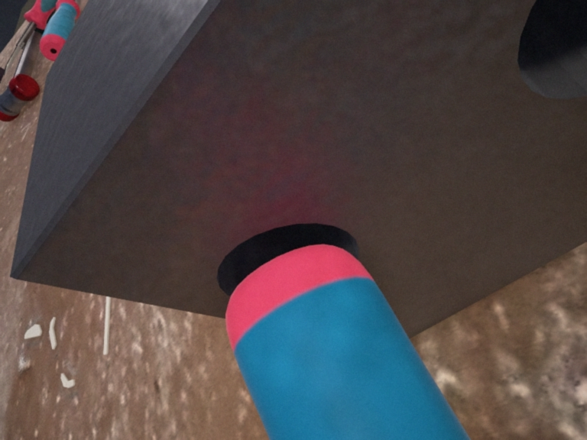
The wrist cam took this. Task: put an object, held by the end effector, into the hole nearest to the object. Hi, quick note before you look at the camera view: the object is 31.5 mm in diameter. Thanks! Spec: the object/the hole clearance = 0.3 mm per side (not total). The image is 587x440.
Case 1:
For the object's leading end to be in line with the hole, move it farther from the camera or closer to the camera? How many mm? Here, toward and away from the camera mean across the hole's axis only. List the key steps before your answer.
Leading end at [285, 279], hole at [289, 268]
Gap along the axis ≈ 4.5 mm
Pushed straight in, it lands at [281, 261]
Its miss has a component of 8.0 px closer to the camera
Scale that way ≈ 2.35 px/mm
Offset = 8.0 / 2.35 = 3.4 mm
Answer: 3.4 mm farther
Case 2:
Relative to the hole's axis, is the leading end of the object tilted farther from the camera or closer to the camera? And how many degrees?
5 deg closer
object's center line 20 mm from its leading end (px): [329, 365]
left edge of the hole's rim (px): [218, 285]
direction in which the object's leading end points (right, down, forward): [-0.42, -0.76, 0.49]
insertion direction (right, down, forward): [-0.21, -0.78, 0.59]
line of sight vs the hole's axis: 59 deg
